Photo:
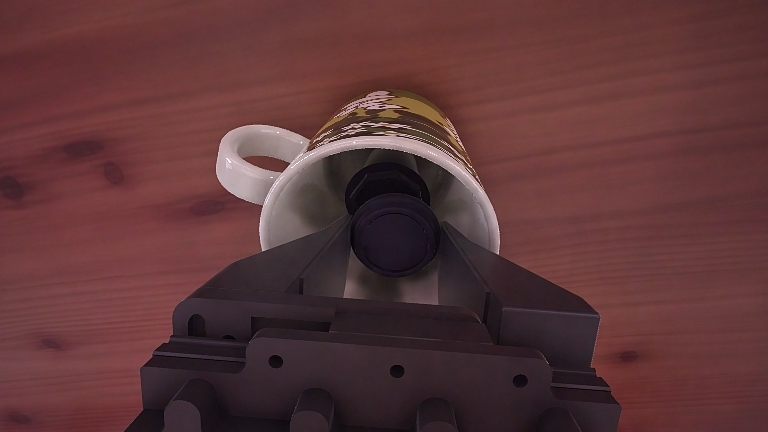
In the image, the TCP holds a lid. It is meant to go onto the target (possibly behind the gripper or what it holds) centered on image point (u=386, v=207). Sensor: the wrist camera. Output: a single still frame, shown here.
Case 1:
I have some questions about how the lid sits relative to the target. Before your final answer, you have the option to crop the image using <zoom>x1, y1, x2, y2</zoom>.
<zoom>320, 140, 470, 290</zoom>
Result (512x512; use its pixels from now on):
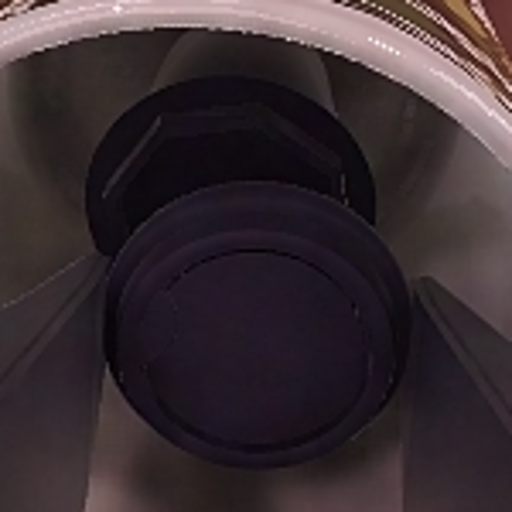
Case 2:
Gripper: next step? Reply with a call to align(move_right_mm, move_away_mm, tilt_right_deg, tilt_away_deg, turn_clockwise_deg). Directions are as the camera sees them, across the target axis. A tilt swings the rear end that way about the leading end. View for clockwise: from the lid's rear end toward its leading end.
align(-4.3, -6.4, 0, 6, 0)
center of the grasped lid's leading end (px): [256, 324]
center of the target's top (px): [228, 229]
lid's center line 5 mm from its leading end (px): [255, 345]
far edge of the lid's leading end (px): [243, 454]
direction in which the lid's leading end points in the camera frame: [0.05, -0.44, 0.90]
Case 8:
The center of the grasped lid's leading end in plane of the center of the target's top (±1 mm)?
no
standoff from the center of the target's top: 10.0 mm
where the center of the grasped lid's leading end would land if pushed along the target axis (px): [260, 277]
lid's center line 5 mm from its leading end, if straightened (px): [254, 349]
